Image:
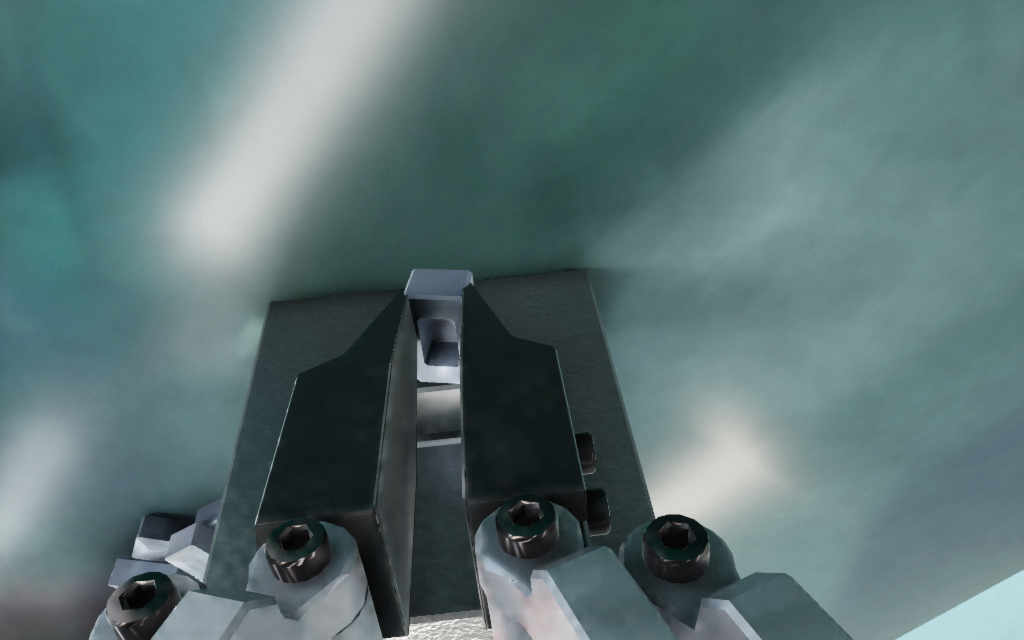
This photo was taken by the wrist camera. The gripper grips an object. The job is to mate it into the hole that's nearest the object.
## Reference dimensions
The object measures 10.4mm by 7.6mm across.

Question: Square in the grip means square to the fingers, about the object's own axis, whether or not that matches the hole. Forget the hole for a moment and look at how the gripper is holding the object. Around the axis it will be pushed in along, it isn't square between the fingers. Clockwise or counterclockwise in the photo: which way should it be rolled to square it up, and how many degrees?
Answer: counterclockwise, 12 degrees

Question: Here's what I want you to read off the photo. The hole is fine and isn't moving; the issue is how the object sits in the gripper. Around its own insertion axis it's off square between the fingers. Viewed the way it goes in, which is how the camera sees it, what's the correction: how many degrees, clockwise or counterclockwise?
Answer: 12 degrees counterclockwise

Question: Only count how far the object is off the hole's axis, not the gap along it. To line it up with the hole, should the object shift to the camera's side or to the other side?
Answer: the camera's side

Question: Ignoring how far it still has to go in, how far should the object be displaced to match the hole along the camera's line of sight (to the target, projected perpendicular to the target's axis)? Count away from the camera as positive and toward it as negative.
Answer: -1.6 mm

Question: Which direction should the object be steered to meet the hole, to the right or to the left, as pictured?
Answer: It should be steered to the left.

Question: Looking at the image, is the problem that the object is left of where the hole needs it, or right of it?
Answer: It's right of it.

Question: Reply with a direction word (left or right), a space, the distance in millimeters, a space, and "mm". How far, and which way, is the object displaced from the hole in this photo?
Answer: right 2.3 mm

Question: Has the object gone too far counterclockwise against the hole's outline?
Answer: No

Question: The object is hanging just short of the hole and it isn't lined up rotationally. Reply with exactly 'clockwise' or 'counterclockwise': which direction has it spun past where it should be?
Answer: clockwise

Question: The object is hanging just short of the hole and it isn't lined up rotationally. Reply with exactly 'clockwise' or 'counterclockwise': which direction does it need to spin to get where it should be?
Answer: counterclockwise
